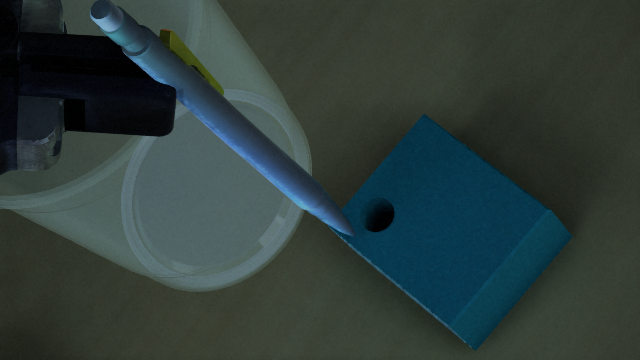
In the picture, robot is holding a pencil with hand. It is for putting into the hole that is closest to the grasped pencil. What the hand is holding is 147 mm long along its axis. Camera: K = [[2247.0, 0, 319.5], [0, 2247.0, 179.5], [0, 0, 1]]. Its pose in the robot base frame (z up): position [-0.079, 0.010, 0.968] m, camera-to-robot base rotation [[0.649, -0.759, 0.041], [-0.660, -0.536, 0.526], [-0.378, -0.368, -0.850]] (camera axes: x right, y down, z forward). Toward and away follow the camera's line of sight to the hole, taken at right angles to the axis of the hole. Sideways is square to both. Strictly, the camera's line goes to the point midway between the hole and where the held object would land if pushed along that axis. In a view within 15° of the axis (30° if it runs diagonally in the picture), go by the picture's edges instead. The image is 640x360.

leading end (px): (354, 235)
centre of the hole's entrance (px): (377, 214)
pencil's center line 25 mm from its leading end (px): (319, 203)
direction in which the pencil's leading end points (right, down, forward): [0.40, 0.37, 0.84]
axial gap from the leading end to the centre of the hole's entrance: 1.3 mm
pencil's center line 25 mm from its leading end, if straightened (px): (321, 203)
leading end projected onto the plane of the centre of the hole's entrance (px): (356, 237)
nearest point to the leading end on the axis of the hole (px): (375, 213)
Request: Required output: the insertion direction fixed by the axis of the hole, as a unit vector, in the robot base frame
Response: [0.00, 0.00, -1.00]
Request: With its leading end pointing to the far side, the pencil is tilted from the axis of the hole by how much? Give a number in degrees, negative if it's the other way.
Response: -0.9
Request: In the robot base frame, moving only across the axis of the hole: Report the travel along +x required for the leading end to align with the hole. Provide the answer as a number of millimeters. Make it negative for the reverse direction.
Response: 8.6
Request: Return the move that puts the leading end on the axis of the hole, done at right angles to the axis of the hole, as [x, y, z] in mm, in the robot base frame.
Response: [8.6, -0.5, 0.0]
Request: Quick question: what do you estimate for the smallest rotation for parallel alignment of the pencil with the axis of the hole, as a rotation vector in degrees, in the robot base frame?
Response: [1, 1, 0]
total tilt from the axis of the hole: 1.1°
